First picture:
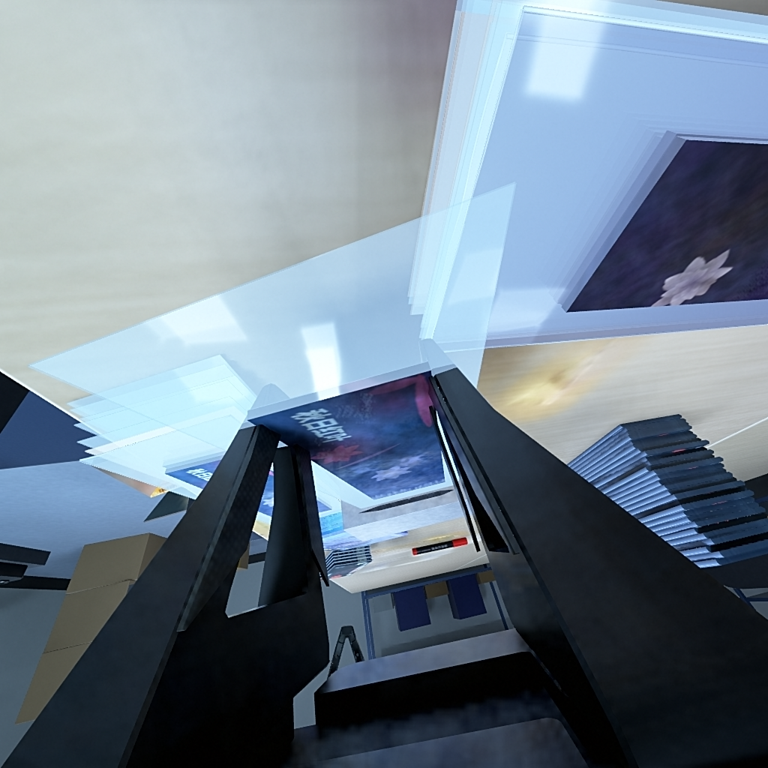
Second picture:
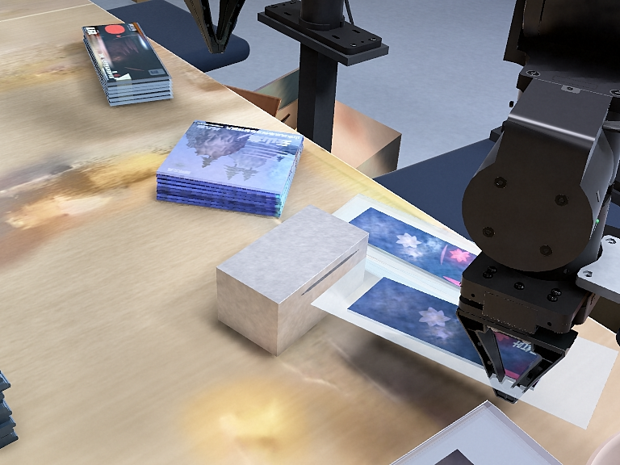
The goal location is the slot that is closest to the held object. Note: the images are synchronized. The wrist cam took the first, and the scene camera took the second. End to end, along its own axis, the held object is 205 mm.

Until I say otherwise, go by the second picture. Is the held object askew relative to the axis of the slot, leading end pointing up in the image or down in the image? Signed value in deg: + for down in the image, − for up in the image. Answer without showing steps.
5.2
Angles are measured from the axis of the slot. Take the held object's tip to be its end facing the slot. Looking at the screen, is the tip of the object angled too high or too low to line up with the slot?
Too low
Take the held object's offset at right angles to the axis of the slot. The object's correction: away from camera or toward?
Away from the camera.
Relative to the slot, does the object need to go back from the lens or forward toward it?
Back from the lens, 2 mm.
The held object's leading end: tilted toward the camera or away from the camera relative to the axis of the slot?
away
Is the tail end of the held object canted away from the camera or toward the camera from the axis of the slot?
toward
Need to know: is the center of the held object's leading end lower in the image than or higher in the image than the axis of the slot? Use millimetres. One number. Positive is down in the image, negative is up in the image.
3
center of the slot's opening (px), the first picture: (406, 501)
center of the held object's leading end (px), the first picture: (409, 496)
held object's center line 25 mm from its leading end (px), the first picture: (404, 490)
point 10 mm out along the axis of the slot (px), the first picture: (404, 498)
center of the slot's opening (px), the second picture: (331, 271)
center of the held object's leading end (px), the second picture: (338, 279)
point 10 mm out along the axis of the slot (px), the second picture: (341, 276)
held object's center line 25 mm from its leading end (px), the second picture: (365, 290)
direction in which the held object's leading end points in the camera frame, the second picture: [-0.80, -0.31, 0.51]
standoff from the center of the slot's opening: 10 mm
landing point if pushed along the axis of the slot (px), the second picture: (328, 274)
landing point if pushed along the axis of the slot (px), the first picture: (410, 499)
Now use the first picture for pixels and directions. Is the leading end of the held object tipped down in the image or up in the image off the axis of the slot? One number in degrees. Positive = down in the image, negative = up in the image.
-5.8
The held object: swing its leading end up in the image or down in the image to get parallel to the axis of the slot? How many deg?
5.8 degrees down
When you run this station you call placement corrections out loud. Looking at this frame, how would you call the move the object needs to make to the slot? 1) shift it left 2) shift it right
1
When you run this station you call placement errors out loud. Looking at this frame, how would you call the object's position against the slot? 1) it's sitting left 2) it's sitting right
2
